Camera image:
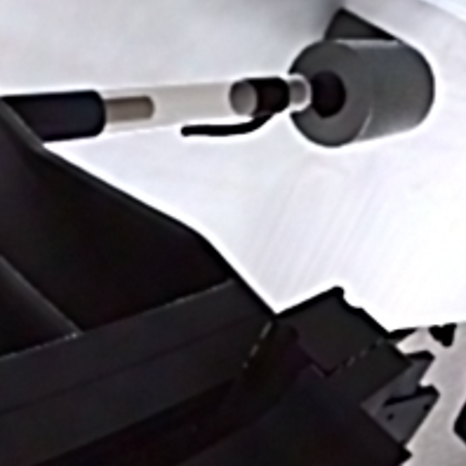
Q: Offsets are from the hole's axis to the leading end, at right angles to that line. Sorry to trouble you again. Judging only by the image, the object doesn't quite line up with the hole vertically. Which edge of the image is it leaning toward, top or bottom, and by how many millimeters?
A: Top, 1.6 mm
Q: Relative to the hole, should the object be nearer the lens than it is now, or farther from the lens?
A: Nearer
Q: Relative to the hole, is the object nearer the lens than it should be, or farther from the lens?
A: Farther
